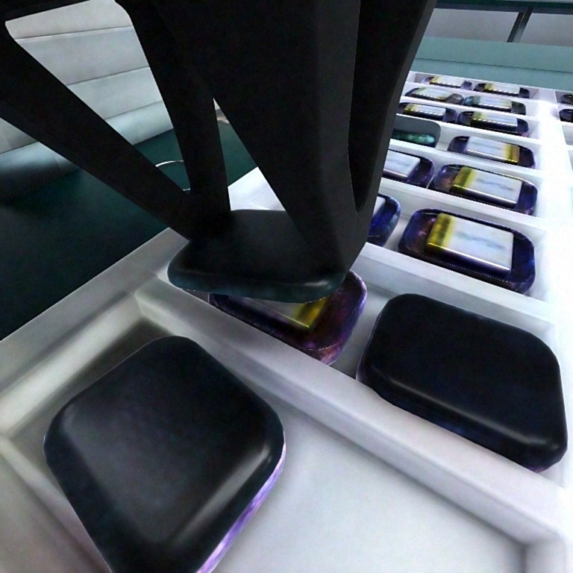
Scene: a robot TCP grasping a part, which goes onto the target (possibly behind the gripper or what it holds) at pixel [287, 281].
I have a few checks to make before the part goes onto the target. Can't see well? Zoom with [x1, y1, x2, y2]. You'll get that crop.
[130, 160, 400, 430]
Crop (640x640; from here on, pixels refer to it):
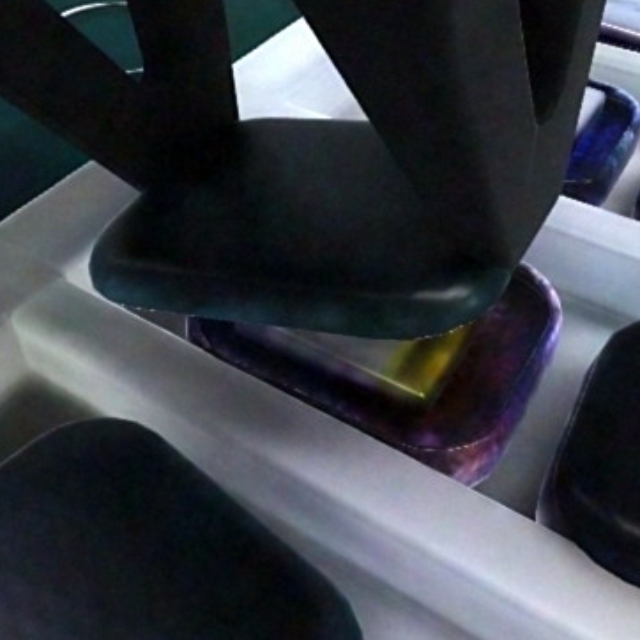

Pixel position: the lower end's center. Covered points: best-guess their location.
(320, 214)

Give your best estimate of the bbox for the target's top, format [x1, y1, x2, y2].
[228, 204, 509, 401]

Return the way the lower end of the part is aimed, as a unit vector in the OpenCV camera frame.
[0.12, 0.77, 0.62]

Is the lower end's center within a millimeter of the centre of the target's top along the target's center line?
no

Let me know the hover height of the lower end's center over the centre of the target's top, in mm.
17.7 mm

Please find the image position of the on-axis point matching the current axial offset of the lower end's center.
(376, 184)

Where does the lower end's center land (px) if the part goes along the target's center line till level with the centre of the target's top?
(325, 319)

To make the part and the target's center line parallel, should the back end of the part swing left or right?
right

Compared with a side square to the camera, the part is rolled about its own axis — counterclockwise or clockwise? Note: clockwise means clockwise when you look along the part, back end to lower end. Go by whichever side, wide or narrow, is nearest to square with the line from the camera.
clockwise

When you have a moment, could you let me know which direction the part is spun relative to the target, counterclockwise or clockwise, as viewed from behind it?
Counterclockwise

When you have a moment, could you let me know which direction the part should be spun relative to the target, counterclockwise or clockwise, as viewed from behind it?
Clockwise

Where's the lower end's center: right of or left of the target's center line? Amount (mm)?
left, 6.5 mm

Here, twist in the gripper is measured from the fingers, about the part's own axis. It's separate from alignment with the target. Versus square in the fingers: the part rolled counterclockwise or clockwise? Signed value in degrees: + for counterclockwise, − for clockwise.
+14.9

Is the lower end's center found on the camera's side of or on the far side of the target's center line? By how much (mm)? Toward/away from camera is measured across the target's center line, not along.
camera's side, 5.6 mm

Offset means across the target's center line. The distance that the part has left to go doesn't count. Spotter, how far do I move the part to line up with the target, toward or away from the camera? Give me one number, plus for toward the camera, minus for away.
-5.6 mm

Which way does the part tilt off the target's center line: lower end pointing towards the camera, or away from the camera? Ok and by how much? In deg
towards, 6.9°

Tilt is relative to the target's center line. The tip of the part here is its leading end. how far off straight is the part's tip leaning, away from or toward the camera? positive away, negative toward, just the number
-6.9°

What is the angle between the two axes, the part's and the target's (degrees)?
10.4°
